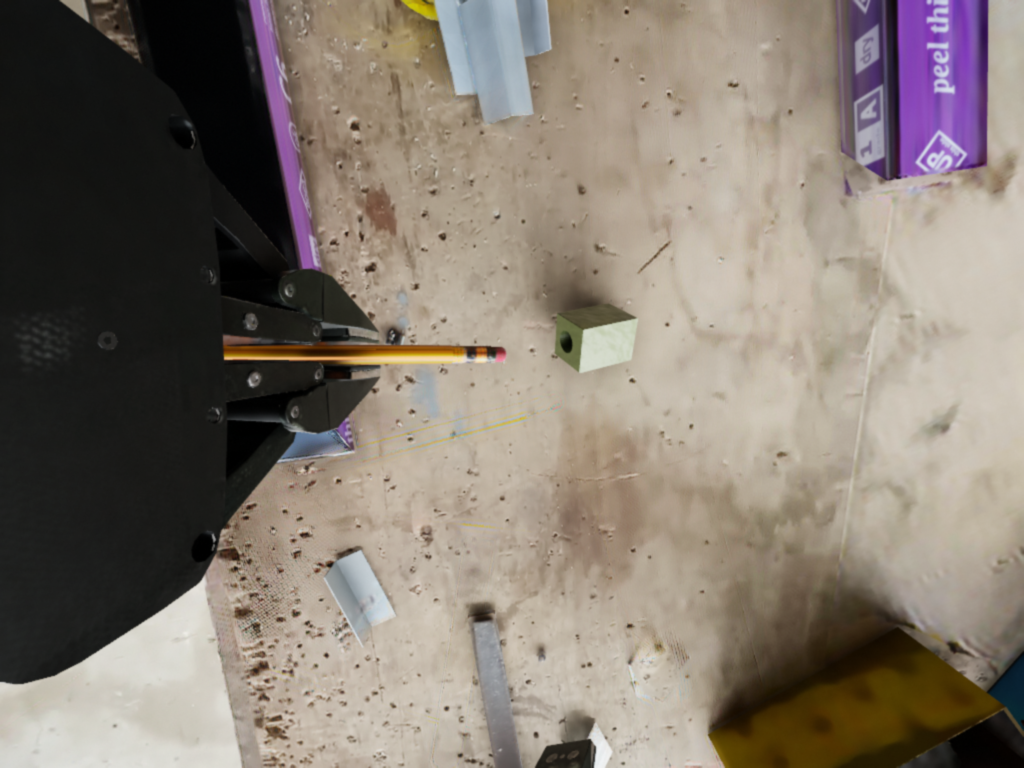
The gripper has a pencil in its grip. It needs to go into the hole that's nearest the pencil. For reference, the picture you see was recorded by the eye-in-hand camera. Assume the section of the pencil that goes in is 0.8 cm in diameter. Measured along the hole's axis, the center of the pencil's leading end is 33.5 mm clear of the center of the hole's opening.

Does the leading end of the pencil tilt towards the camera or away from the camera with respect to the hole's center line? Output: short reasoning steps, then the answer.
If it were straight, the pencil would be seen about 68° from end-on
It's seen about 70° from end-on
Its tail end leans 70 - 68 = 2° away from the camera, so its leading end points towards the camera
Final answer: towards
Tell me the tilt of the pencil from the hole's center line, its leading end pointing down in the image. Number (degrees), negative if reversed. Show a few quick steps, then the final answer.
Leading end at (505, 354)
50 mm back along its center line: (396, 354)
If it were straight, that would be at (400, 377)
The difference has a component of 23.4 px up in the image
At about 2.35 px/mm, that's 23.4 / 2.35 = 10.0 mm
Its tail end leans asin(10.0 / 50) = 12° that way, so its leading end points down in the image
Final answer: 12
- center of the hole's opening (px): (566, 341)
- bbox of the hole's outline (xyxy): [559, 330, 572, 353]
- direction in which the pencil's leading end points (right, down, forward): [0.94, -0.03, 0.35]
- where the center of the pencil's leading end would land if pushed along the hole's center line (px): (566, 341)
